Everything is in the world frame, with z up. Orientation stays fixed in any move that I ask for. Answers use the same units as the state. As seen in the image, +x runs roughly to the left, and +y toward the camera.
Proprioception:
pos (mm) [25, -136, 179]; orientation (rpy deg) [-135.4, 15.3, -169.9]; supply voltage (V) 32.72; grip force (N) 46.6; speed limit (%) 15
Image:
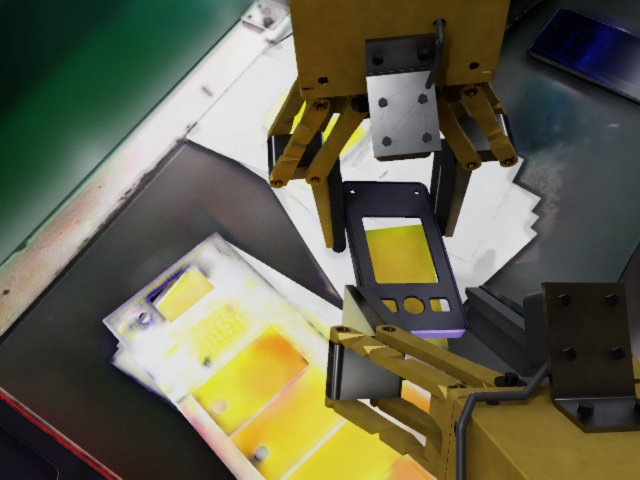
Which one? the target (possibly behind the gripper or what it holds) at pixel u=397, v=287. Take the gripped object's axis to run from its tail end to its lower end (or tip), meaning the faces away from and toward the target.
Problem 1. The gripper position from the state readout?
[25, -136, 179]
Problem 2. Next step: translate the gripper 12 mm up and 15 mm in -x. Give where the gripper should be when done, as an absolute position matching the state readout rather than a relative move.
[10, -136, 191]
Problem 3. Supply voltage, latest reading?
32.72 V
